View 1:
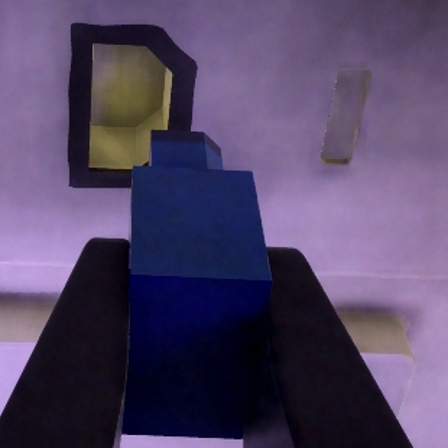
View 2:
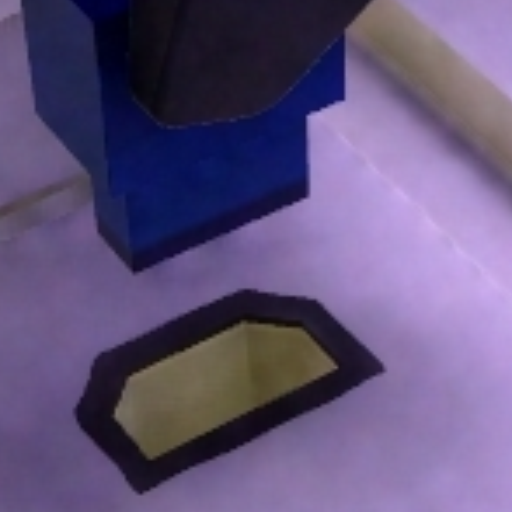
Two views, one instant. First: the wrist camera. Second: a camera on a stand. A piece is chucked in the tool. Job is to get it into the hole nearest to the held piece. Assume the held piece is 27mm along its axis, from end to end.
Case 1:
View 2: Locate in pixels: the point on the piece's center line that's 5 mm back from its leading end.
[194, 159]

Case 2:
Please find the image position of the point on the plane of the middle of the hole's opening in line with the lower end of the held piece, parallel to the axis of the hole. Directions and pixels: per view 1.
[175, 133]

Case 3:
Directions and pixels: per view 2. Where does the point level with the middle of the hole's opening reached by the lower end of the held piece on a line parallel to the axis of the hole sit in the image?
[209, 320]

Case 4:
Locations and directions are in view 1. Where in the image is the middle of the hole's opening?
[130, 112]

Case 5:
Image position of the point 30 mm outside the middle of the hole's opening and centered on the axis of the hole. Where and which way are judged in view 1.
[132, 265]

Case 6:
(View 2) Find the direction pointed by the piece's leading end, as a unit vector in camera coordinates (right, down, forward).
[0.02, 0.70, 0.72]

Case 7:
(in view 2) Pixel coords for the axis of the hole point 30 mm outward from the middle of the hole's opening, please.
[186, 89]

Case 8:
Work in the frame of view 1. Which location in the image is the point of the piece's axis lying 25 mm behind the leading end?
[189, 350]

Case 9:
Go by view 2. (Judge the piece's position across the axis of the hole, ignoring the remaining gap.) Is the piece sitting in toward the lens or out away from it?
out

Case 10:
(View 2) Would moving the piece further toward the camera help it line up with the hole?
Yes

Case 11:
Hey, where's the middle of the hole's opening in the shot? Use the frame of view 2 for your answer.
[216, 376]

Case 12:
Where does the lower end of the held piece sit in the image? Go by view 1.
[180, 190]

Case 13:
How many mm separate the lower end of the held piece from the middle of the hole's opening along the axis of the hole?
12.8 mm

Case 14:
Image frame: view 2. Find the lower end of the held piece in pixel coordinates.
[197, 206]

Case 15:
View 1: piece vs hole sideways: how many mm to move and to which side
5.5 mm, left
